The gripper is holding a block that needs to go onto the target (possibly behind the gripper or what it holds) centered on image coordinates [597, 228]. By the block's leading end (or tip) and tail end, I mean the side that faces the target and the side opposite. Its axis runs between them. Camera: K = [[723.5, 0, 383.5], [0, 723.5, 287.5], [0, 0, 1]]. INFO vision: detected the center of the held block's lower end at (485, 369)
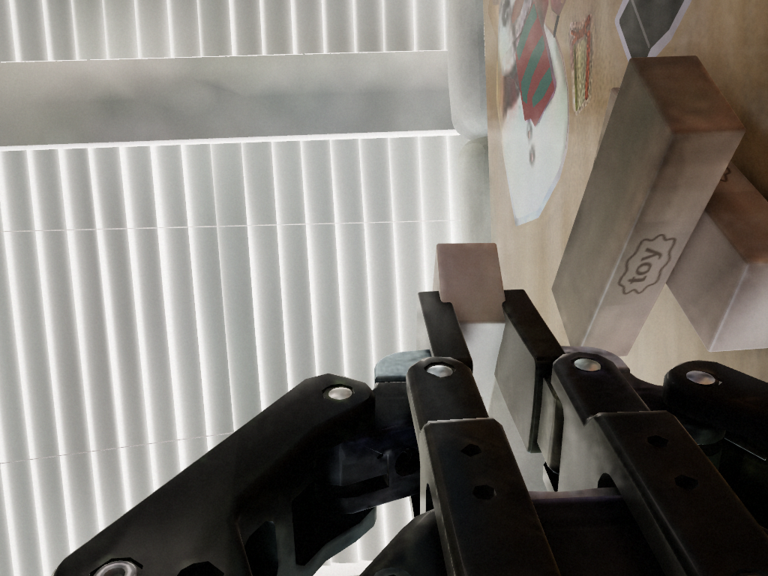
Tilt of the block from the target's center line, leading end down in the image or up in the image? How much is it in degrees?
Down, 2.9 degrees

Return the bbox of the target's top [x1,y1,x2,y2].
[549, 53, 673, 362]

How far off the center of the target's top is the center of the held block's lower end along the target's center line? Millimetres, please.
22 mm

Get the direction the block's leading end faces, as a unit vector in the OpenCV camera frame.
[1.00, -0.01, 0.01]

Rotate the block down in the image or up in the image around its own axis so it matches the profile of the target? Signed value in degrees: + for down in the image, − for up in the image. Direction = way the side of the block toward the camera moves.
0.8

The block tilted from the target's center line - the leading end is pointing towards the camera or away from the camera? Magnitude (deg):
Towards, 4.6 degrees

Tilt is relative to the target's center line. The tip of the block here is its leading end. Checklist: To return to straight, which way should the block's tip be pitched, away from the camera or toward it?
The tip should be pitched 4.6° away from the camera.

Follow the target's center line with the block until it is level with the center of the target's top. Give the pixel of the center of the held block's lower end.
(562, 364)

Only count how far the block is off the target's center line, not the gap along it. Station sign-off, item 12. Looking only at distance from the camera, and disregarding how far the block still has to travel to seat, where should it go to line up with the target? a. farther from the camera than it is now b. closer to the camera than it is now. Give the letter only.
b

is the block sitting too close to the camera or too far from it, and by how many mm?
too far from the camera, 31 mm

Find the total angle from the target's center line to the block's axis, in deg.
5.4 degrees
